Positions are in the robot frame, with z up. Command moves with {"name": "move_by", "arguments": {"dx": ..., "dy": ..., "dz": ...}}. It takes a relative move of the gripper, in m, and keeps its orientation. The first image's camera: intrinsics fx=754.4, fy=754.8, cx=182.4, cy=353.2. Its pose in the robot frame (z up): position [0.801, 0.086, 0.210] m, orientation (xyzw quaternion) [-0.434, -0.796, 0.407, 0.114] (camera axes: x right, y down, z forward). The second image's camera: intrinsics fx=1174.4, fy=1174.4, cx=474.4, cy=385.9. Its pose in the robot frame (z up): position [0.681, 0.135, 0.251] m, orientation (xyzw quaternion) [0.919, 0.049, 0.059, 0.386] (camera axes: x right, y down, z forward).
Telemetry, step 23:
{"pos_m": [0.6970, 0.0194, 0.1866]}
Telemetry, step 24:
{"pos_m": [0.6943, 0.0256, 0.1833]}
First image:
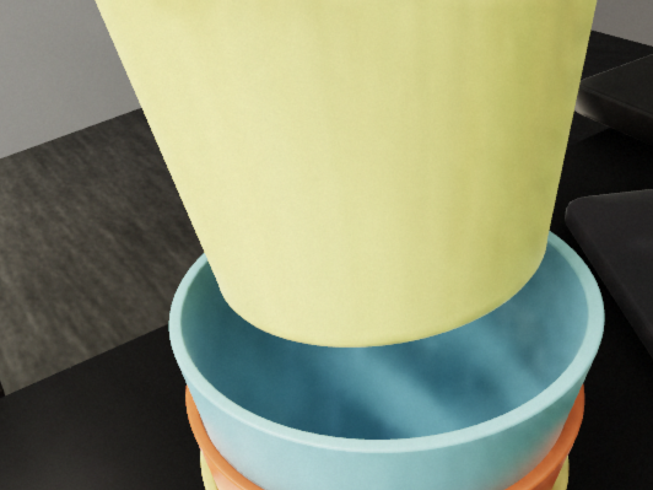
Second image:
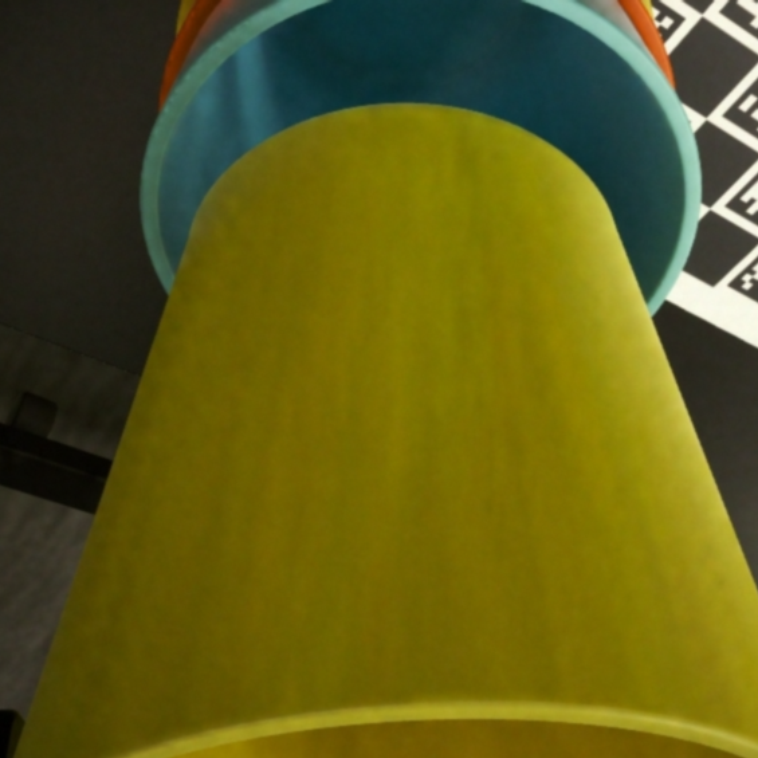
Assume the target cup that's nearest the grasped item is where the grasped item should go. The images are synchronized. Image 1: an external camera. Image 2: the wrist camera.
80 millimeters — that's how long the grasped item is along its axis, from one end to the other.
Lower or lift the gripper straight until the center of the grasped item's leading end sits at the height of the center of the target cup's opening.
{"name": "move_by", "arguments": {"dx": 0.0000, "dy": 0.0000, "dz": -0.0068}}

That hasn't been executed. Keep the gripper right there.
{"name": "move_by", "arguments": {"dx": 0.0000, "dy": 0.0000, "dz": 0.0000}}

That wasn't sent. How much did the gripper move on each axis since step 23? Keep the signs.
[-0.0027, 0.0062, -0.0033]
